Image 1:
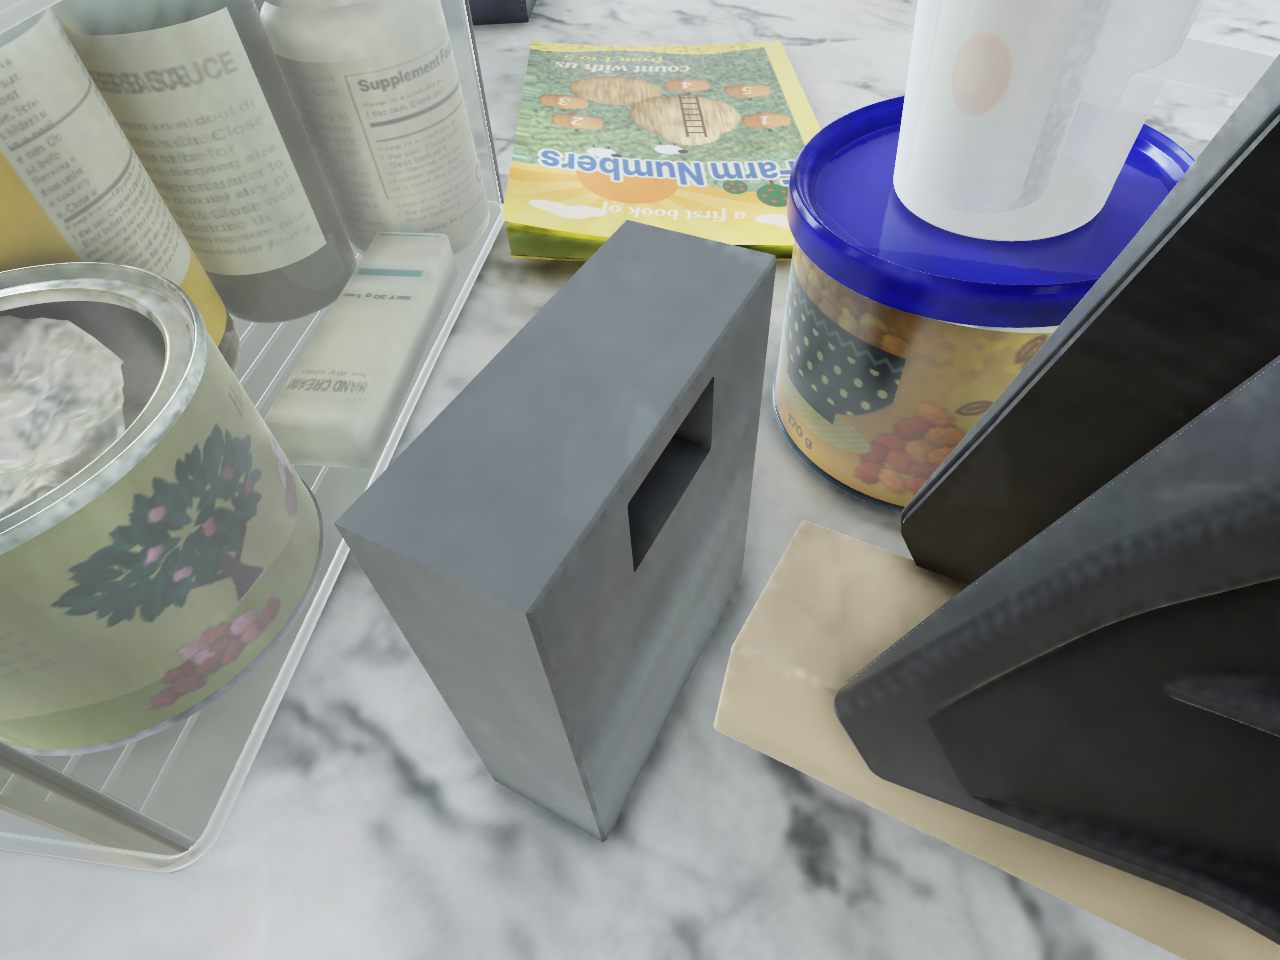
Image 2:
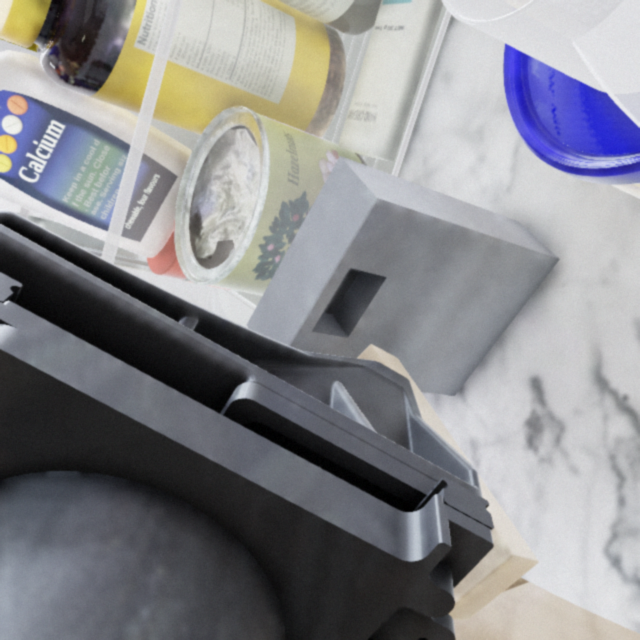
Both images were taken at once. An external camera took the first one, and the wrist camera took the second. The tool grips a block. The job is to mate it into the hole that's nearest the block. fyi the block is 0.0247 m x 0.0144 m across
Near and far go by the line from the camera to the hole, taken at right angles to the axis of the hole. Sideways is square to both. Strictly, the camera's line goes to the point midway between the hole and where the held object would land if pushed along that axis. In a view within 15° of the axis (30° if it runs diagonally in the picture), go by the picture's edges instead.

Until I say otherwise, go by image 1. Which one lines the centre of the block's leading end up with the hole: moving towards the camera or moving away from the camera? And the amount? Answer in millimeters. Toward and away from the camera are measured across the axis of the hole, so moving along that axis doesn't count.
6 mm away
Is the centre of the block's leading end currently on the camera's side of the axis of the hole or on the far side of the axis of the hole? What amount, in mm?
6 mm to the camera's side
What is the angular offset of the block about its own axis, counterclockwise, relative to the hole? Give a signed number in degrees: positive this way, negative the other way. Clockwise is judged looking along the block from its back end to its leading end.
-15
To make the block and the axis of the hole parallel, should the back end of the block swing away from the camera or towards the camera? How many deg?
0 degrees
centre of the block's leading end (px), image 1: x=759, y=617
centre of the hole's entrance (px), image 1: x=674, y=473
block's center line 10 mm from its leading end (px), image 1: x=839, y=651
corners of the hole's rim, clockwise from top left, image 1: x=714, y=374, x=711, y=448, x=634, y=573, x=627, y=504
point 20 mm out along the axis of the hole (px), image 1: x=814, y=523
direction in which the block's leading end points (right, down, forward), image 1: [-0.88, -0.33, 0.33]
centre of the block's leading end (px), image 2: x=357, y=377
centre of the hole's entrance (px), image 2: x=348, y=304
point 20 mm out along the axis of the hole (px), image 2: x=376, y=345
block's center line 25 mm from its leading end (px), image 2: x=393, y=436
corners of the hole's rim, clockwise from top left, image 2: x=350, y=268, x=386, y=277, x=347, y=337, x=311, y=331
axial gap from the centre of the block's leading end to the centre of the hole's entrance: 18 mm
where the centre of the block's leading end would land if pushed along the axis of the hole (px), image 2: x=333, y=339
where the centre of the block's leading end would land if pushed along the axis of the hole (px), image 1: x=626, y=561
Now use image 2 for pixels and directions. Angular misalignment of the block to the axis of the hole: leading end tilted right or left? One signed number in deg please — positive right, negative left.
0
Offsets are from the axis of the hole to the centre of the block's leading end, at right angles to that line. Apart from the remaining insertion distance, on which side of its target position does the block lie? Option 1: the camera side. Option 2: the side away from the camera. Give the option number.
2
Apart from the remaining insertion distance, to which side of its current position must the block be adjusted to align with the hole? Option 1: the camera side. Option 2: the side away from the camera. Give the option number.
1
